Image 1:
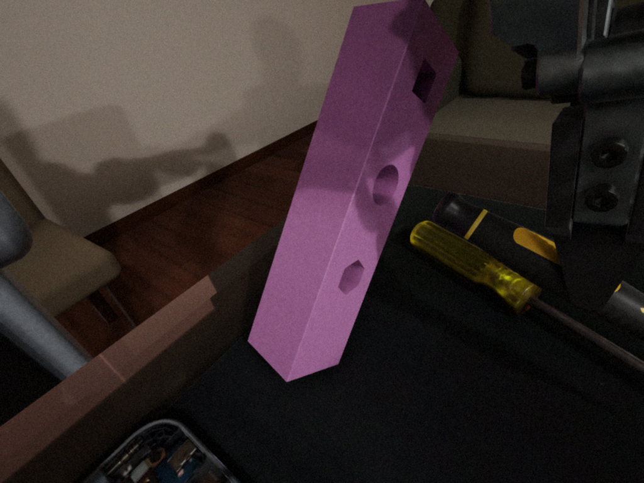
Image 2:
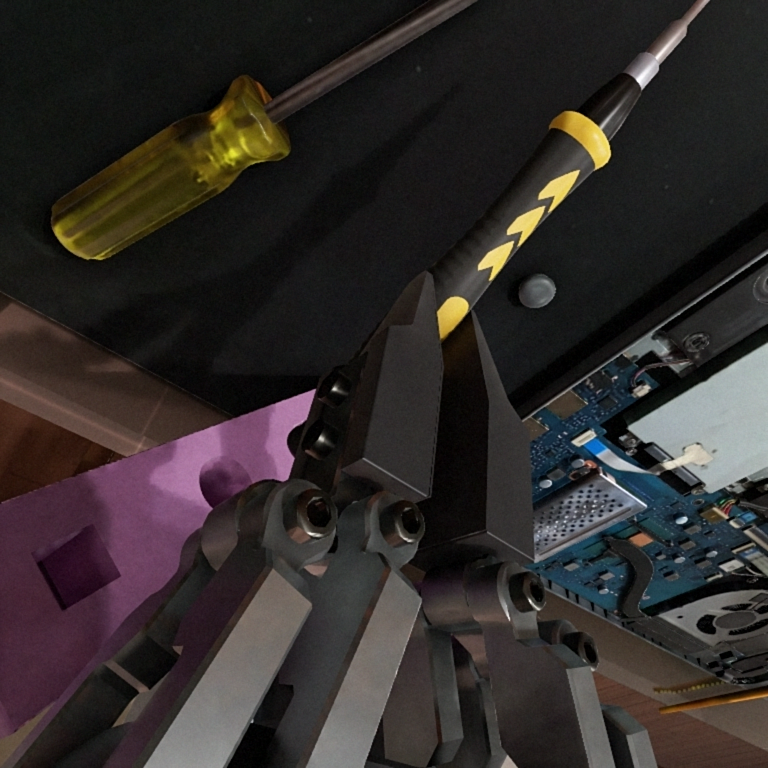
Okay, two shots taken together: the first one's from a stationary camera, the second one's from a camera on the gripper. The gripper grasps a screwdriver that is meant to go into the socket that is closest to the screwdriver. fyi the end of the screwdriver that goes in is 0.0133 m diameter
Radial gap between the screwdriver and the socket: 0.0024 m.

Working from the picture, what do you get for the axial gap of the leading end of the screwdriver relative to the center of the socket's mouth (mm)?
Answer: 27

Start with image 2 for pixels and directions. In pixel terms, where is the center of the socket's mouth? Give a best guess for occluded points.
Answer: [227, 485]

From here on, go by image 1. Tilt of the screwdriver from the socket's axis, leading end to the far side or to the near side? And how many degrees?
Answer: 16° to the near side

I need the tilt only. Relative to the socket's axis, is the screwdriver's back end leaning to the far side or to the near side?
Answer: far side

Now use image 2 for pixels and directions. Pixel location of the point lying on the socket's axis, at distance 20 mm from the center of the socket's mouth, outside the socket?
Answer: [274, 455]

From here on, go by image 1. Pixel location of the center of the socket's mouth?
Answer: [386, 185]

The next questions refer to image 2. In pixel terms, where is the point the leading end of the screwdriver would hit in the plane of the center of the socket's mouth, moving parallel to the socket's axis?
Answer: [236, 496]

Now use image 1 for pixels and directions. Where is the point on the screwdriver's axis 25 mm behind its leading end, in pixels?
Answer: [504, 241]

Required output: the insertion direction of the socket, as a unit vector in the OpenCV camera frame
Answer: [-0.68, -0.37, 0.63]

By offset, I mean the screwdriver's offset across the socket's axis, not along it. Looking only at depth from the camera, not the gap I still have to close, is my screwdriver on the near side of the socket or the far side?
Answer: It's on the near side.

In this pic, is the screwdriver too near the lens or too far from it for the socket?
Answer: Too near

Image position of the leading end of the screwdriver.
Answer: [439, 204]

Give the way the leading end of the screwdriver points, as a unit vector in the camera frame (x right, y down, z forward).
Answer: [-0.77, -0.54, 0.35]

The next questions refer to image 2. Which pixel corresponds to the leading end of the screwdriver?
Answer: [302, 455]

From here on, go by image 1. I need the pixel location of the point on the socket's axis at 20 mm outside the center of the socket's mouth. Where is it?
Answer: [427, 198]

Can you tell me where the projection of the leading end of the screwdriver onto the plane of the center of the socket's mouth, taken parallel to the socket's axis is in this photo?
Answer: [380, 185]

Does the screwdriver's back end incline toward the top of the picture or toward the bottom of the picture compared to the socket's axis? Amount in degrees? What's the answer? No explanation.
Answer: 12° down

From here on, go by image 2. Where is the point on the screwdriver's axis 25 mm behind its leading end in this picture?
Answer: [364, 385]

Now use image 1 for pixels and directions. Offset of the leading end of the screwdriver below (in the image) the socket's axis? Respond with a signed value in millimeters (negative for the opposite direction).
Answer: 1

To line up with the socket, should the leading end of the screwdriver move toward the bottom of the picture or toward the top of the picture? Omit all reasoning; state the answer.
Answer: up
